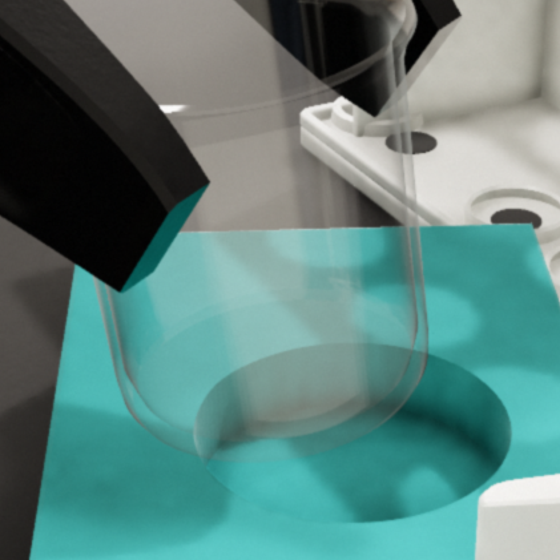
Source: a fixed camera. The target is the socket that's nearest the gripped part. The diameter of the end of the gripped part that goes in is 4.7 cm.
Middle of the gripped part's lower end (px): [276, 375]
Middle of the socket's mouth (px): [352, 425]
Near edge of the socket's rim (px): [356, 523]
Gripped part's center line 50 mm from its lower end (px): [227, 64]
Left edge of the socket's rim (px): [191, 427]
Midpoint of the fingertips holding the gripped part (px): [301, 146]
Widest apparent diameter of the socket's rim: 318 px
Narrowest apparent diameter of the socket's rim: 179 px
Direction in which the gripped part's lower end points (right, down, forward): [0.09, 0.81, 0.58]
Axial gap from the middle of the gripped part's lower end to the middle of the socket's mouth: 5 mm
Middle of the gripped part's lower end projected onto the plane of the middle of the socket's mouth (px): [277, 405]

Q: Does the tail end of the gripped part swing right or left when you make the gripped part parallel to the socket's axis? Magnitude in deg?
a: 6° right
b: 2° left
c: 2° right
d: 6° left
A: a

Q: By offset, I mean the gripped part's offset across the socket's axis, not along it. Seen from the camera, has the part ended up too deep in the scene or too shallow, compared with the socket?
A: Too deep

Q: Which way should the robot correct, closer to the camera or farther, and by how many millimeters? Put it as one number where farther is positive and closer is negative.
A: -6 mm

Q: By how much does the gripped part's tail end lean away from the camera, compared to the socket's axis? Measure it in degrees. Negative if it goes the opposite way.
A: -1
